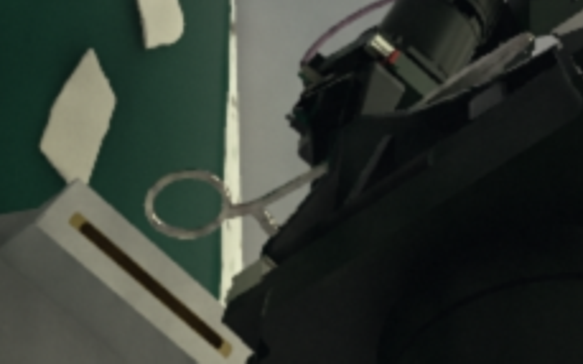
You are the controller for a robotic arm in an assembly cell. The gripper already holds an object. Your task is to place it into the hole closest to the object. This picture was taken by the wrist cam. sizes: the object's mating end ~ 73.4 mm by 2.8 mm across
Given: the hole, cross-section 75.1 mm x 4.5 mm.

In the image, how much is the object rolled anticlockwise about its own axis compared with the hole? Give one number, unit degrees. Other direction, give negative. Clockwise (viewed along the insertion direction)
0
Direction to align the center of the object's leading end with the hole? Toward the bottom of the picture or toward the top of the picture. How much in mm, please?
3.9 mm up
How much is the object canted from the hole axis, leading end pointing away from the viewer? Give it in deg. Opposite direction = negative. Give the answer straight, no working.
-26
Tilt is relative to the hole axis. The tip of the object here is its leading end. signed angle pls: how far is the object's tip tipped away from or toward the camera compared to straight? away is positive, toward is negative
-26°
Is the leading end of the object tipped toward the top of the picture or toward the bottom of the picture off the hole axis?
down
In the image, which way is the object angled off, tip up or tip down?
Tip down
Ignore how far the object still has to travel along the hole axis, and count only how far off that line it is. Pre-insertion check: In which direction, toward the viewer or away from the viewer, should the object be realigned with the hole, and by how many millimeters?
Away from the viewer, 6.1 mm
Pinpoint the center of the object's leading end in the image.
(202, 275)
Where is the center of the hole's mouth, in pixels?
(153, 286)
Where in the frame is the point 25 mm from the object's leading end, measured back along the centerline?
(259, 233)
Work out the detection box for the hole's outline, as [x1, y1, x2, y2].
[77, 219, 224, 351]
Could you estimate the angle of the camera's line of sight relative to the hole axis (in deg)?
28
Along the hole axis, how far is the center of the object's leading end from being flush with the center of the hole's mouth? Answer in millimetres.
43.6 mm
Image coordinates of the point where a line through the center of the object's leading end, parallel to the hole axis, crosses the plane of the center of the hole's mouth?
(142, 304)
